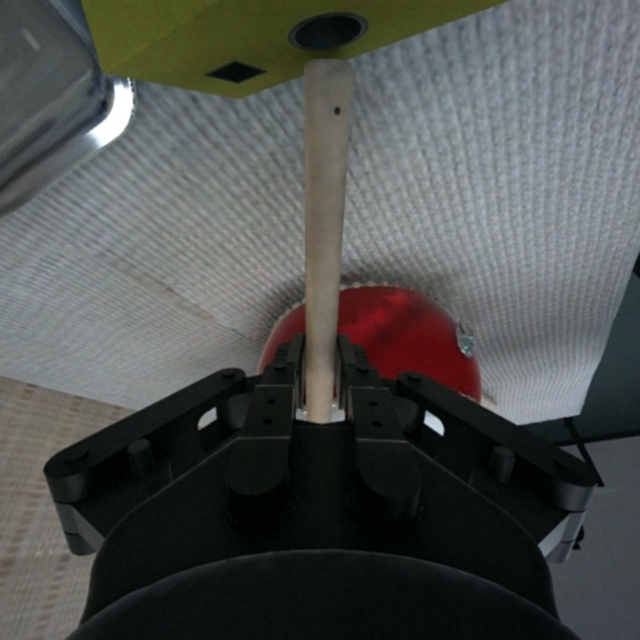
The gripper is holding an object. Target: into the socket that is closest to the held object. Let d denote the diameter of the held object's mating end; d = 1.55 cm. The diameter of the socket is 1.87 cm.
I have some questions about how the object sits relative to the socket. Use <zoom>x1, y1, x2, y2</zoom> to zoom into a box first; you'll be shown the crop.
<zoom>170, 0, 470, 300</zoom>
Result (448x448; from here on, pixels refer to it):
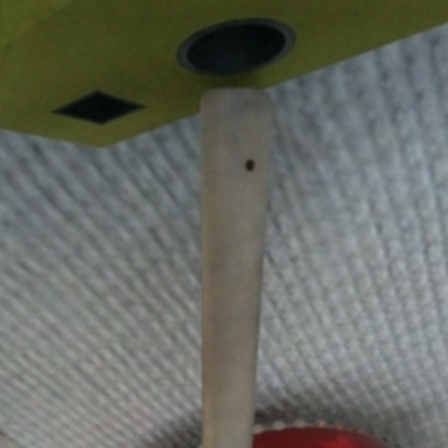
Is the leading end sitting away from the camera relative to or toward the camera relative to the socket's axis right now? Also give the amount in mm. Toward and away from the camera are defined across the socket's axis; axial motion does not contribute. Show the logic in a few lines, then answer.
Leading end at (237, 90), socket at (236, 50)
Gap along the axis ≈ 3.3 mm
Pushed straight in, it lands at (235, 70)
Its miss has a component of 19.9 px away from the camera
Scale that way ≈ 2.18 px/mm
Offset = 19.9 / 2.18 = 9.1 mm
So: 9.1 mm away
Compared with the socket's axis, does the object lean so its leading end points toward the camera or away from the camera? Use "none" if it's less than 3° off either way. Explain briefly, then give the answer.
If it were straight, the object would be seen about 74° from end-on
It's seen about 83° from end-on
Its rear end leans 83 - 74 = 9° away from the camera, so its leading end points toward the camera
So: Toward
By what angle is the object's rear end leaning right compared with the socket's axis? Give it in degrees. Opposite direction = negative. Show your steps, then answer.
Leading end at (237, 90)
50 mm back along its center line: (230, 332)
If it were straight, that would be at (254, 337)
The difference has a component of 24.8 px left
At about 3.83 px/mm, that's 24.8 / 3.83 = 6.5 mm
Its rear end leans asin(6.5 / 50) = 7° that way, so its leading end points right
So: -7
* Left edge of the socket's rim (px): (186, 58)
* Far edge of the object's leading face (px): (238, 96)
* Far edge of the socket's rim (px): (237, 70)
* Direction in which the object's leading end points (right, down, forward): [0.02, -0.83, -0.55]
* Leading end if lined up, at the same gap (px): (237, 72)
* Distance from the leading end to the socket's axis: 9.1 mm
